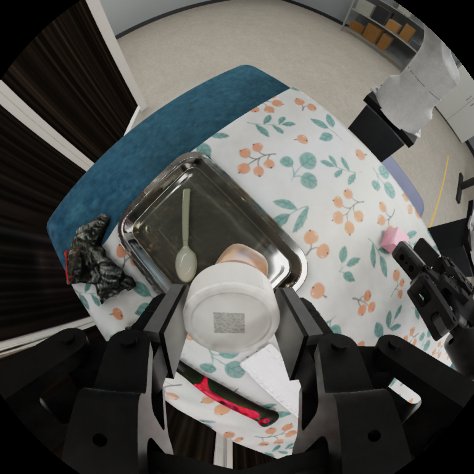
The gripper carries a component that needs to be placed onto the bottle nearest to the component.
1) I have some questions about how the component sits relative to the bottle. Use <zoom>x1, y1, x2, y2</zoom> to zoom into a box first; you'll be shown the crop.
<zoom>150, 230, 300, 380</zoom>
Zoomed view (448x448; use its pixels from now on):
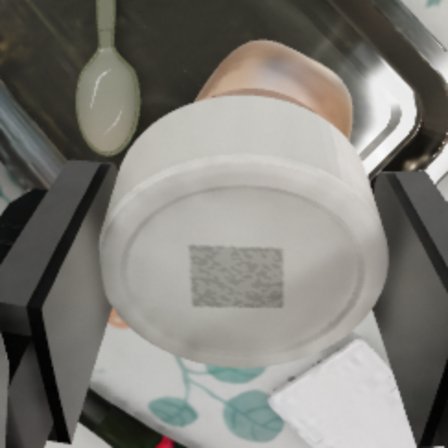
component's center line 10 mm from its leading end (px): (242, 247)
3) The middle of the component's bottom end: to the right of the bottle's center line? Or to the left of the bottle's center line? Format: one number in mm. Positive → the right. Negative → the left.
-2
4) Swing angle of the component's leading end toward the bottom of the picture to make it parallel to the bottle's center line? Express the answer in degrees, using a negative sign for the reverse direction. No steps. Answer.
+27
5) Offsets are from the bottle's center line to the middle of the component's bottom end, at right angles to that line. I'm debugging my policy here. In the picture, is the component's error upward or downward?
Downward
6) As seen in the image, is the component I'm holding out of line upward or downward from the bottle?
downward
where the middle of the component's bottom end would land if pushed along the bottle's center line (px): (242, 193)
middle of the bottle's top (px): (251, 185)
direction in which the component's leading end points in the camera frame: [-0.03, -0.32, 0.95]
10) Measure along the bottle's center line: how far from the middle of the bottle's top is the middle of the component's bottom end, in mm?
Unclear from nearly end-on: roughly 9 to 21 mm. A look from the side would settle it.
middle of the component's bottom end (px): (242, 207)
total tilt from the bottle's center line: 27 degrees
